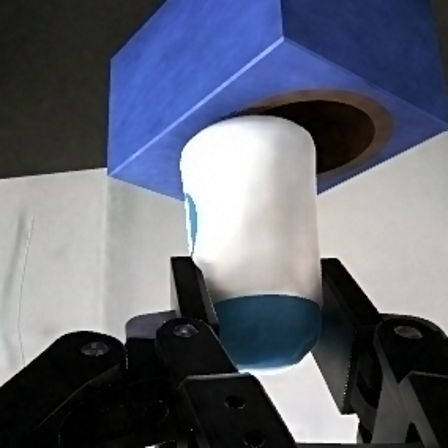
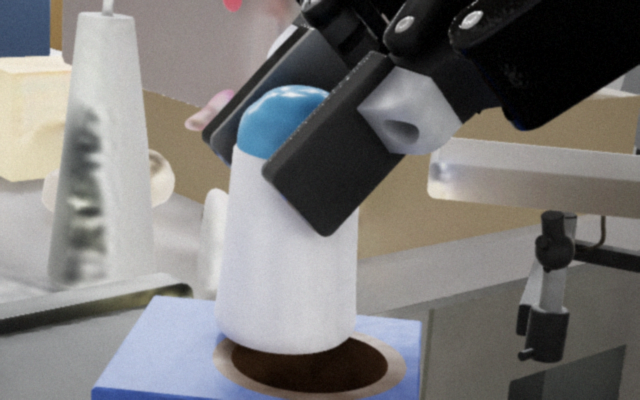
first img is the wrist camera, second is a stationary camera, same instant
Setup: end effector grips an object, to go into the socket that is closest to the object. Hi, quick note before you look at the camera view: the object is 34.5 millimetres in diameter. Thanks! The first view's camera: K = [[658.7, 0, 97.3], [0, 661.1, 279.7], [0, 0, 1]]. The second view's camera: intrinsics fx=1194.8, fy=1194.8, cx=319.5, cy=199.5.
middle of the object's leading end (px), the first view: [245, 148]
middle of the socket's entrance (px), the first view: [300, 142]
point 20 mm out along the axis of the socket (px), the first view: [305, 210]
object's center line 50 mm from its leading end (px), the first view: [260, 331]
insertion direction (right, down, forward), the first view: [0.04, -0.93, 0.35]
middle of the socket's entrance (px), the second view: [309, 359]
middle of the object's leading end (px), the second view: [284, 329]
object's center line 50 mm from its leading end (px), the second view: [298, 130]
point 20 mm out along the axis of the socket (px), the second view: [315, 278]
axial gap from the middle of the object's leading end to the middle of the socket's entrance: 2 mm
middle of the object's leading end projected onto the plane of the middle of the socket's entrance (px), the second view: [283, 336]
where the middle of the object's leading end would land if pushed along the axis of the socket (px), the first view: [245, 141]
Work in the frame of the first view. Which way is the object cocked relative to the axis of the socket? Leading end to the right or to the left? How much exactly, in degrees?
left, 1°
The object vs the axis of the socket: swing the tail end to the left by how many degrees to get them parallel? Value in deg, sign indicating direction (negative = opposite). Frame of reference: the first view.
1
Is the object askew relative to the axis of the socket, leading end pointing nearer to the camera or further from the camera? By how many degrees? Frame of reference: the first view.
nearer, 1°
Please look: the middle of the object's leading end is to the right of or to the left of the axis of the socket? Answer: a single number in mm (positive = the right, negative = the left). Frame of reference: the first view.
-14
